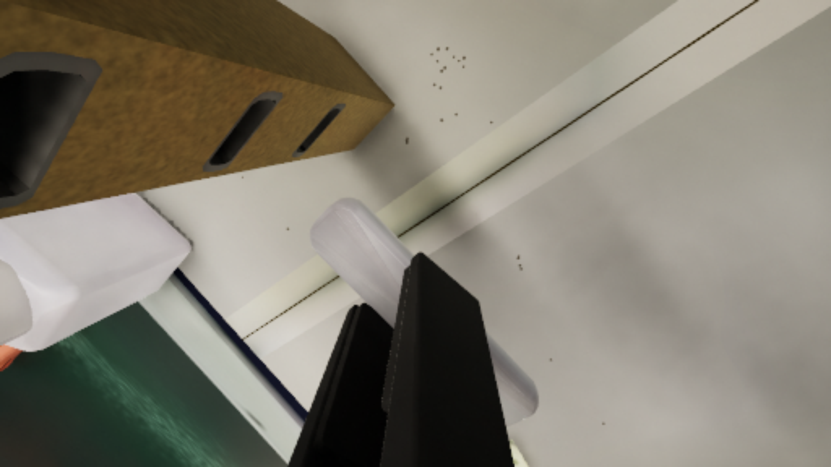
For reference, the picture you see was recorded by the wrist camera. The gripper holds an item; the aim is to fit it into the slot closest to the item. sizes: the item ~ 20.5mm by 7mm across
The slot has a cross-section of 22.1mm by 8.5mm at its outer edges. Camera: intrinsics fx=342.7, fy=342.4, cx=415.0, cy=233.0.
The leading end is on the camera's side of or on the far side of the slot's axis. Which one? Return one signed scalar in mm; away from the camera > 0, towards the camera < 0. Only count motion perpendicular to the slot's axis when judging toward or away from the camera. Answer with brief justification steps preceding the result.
Leading end at (323, 212), slot at (241, 133)
Gap along the axis ≈ 25.5 mm
Pushed straight in, it lands at (257, 144)
Its miss has a component of 18.7 px away from the camera
Scale that way ≈ 1.59 px/mm
Offset = 18.7 / 1.59 = 11.8 mm
Answer: 11.8
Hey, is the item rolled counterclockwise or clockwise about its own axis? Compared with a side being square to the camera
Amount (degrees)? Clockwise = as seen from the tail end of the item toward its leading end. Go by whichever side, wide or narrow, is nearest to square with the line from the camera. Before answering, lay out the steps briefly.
Across its leading end, its midline runs from (308, 227) to (339, 195)
Square to the camera, that would run from (304, 229) to (343, 194)
So it's rolled about 32° counterclockwise
Answer: counterclockwise, 32°
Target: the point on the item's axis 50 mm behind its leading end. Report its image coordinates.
(441, 333)
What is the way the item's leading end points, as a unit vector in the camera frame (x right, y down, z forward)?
[-0.68, -0.72, -0.12]
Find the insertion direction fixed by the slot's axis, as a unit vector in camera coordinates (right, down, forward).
[-0.68, -0.72, -0.11]
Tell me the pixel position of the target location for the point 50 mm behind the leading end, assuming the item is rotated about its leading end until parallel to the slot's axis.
(442, 333)
